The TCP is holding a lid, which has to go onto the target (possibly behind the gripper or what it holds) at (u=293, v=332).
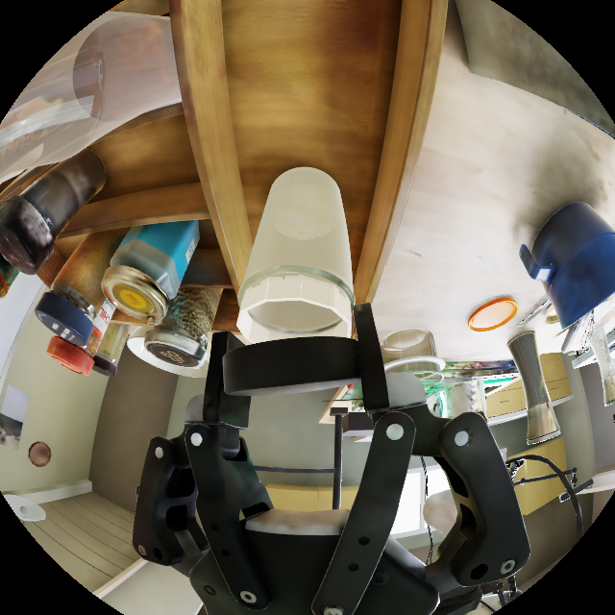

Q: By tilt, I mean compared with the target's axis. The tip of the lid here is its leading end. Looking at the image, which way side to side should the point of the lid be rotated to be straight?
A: Right
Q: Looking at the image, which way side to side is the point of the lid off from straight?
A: Left
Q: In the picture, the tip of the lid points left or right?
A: left
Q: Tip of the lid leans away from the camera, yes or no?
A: No
